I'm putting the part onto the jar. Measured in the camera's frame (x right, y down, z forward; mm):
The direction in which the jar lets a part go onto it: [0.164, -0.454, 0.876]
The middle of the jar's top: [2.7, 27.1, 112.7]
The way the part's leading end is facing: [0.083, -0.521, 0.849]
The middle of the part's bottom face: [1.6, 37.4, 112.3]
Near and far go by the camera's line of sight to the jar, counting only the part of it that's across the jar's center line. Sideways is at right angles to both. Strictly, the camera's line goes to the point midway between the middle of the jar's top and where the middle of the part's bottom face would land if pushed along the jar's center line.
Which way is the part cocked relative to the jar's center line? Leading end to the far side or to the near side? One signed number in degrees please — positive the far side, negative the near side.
-3
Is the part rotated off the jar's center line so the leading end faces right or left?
left
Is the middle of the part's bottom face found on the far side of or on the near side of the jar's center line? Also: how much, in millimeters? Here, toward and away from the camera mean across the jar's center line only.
far side, 8.9 mm
